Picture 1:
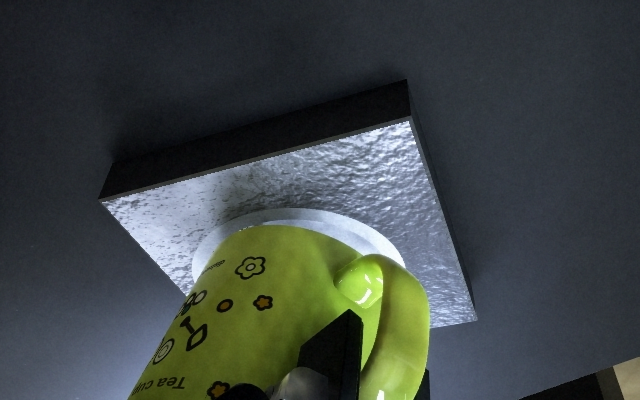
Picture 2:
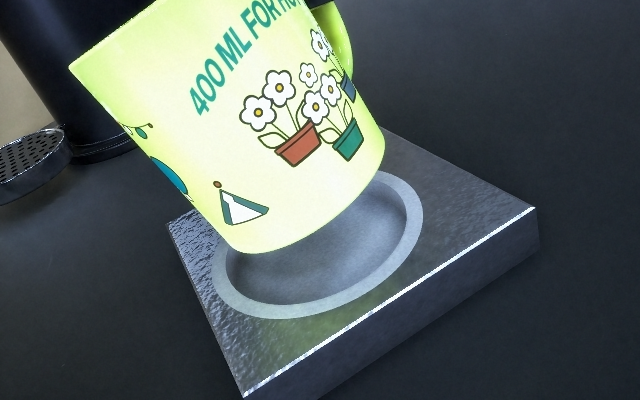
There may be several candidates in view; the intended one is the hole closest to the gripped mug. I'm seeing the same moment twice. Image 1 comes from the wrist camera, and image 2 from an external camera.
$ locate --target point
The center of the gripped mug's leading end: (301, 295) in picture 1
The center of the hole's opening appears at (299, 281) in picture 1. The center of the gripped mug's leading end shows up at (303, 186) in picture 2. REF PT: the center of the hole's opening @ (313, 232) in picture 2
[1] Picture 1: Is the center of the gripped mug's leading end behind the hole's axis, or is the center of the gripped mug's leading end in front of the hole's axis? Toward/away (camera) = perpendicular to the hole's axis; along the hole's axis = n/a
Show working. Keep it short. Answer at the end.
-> Picture 1: leading end at (301, 295), hole at (299, 281)
Picture 2: leading end at (303, 186), hole at (313, 232)
Let g be the gap along the axis, d the offset away from picture 1's camera, and s the offset to the right in picture 1
s ≈ 1.7 mm
In picture 1 it looks 6.0 mm out along the axis: 0.81 g + 0.59 d = 6.0
In picture 2 it looks 20.8 mm out along the axis: 0.81 g - 0.58 d - 0.12 s = 20.8
Solving: g = 16.7 mm, d = -12.8 mm
Final answer: In front

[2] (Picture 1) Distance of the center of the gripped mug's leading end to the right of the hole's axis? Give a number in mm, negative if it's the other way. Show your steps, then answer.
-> Leading end at (301, 295), hole at (299, 281)
Gap along the axis ≈ 16.8 mm
Pushed straight in, it lands at (303, 264)
Its miss has a component of 3.8 px to the right
Scale that way ≈ 2.2 px/mm
Offset = 3.8 / 2.2 = 1.7 mm
Final answer: +1.7

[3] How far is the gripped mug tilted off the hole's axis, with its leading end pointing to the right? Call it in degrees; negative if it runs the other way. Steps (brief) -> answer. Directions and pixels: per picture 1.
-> Leading end at (301, 295)
30 mm back along its center line: (279, 353)
If it were straight, that would be at (297, 359)
The difference has a component of 18.4 px to the left
At about 2.57 px/mm, that's 18.4 / 2.57 = 7.2 mm
Its rear end leans asin(7.2 / 30) = 14° that way, so its leading end points to the right
Final answer: +14

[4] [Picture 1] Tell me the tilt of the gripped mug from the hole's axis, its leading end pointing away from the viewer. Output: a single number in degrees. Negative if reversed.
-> +3
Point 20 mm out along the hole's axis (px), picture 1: (296, 318)
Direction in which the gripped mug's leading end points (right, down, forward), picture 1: [0.26, -0.64, 0.72]
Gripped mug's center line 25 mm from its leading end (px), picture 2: (272, 143)
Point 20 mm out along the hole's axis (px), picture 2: (298, 197)
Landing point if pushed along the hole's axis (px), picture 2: (315, 214)
